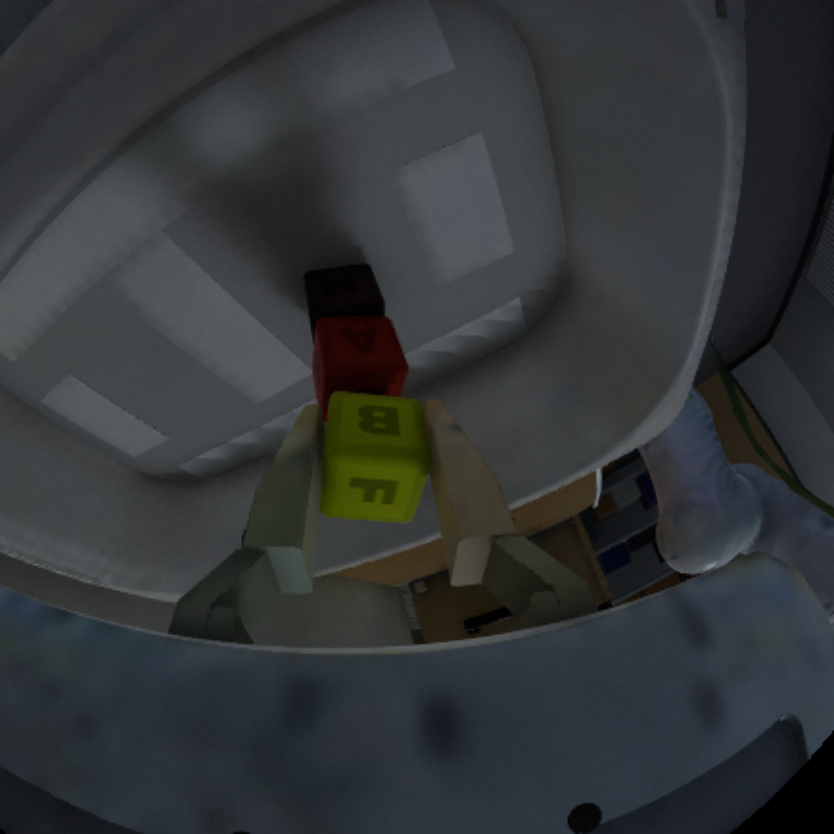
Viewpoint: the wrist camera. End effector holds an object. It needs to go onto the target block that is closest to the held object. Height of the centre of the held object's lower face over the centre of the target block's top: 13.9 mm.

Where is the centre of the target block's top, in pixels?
x=364, y=399

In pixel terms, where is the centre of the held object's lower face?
x=371, y=427

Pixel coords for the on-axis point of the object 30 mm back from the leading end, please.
x=372, y=483

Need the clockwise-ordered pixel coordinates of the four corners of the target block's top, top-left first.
x=328, y=375, x=409, y=371, x=393, y=419, x=322, y=425

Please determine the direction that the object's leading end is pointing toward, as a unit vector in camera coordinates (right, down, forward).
[-0.01, -0.50, 0.86]

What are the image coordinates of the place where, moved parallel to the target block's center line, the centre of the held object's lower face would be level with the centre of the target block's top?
x=363, y=399

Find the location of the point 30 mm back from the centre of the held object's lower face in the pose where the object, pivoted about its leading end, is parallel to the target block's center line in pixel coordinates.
x=389, y=496

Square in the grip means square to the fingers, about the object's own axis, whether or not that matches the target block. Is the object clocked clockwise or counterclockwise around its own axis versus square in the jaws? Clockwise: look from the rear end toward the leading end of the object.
clockwise

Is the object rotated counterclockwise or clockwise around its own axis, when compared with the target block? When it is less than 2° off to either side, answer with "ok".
ok

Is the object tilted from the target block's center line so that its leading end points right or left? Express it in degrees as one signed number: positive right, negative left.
8

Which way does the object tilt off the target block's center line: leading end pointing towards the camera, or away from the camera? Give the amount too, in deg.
away, 19°

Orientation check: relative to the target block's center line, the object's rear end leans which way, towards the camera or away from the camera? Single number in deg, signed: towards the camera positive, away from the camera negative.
19
